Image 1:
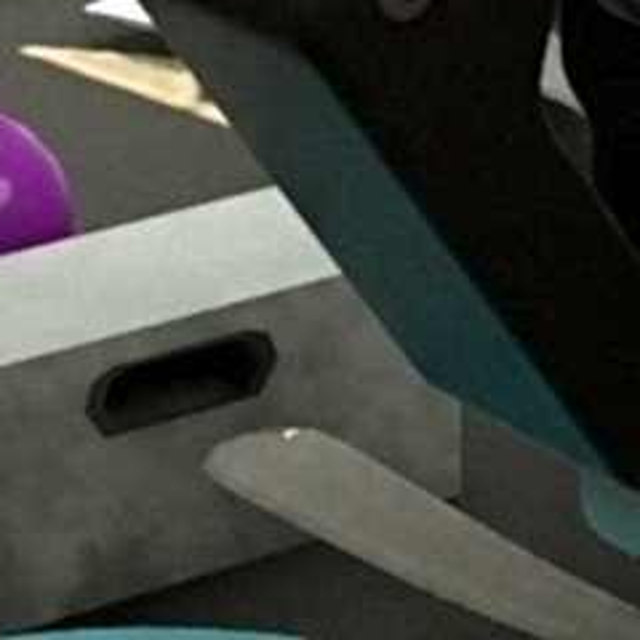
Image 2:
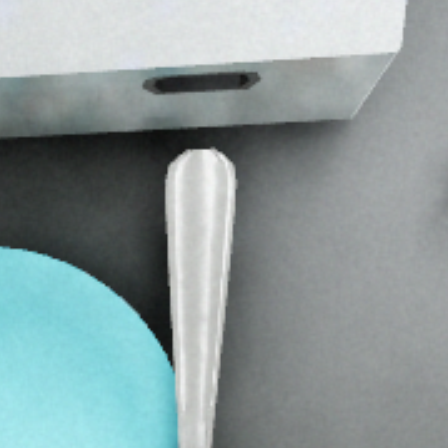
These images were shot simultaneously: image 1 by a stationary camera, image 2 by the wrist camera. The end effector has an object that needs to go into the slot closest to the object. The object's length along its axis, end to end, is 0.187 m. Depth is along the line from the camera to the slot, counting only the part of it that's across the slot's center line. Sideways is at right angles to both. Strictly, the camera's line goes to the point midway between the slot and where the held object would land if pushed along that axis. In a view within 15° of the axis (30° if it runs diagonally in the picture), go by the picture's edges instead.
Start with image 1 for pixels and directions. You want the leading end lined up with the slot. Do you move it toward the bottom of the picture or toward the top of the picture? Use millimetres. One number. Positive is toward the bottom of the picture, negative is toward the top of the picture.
-2.6
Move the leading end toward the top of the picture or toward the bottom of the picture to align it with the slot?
up
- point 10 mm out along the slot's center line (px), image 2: (201, 140)
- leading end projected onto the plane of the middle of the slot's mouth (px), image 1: (183, 410)
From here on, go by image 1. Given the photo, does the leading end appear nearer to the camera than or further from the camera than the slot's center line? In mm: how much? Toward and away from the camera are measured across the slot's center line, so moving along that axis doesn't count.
1.9 mm further
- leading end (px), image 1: (243, 441)
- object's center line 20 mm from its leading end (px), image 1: (360, 508)
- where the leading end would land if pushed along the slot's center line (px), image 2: (201, 90)
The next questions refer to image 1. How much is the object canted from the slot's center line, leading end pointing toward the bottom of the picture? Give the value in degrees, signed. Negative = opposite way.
-2
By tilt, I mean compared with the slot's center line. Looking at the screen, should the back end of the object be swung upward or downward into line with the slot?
upward
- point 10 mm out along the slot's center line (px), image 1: (238, 410)
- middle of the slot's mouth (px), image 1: (182, 382)
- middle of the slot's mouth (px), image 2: (201, 83)
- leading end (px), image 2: (201, 149)
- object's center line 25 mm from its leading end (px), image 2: (199, 274)
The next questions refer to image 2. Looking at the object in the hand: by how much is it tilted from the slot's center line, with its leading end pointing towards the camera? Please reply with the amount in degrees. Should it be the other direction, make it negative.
+1
